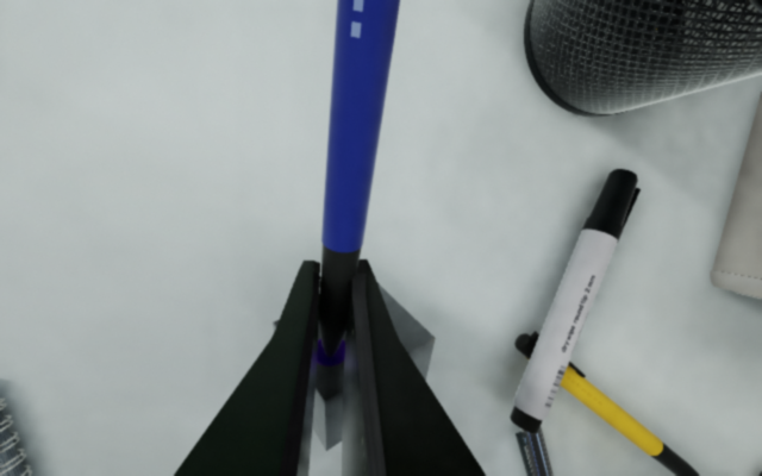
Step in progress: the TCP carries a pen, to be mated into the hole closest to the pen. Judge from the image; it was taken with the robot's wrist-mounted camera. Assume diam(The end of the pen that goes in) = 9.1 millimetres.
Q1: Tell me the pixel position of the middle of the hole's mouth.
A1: (330, 350)
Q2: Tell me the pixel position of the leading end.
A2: (330, 353)
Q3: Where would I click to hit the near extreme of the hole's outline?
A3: (330, 365)
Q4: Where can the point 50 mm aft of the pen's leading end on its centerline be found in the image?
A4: (345, 215)
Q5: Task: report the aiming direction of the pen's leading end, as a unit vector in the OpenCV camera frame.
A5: [-0.15, 0.82, 0.55]
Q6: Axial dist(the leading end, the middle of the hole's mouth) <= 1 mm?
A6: Yes
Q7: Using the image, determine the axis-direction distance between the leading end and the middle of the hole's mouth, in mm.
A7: 0.7 mm
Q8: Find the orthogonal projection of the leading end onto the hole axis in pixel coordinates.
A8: (330, 349)
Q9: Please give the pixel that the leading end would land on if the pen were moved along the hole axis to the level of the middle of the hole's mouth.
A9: (330, 354)
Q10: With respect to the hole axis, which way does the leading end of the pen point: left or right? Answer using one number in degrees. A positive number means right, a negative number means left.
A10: -5
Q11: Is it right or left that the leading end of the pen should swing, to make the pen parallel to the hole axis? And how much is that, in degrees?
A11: Right, 5°
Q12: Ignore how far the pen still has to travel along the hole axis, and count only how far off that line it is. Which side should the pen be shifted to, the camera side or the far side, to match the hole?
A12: The far side, 1.6 mm.
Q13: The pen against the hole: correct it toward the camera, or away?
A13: away
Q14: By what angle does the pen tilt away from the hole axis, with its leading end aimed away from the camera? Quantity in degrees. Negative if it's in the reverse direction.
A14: 0
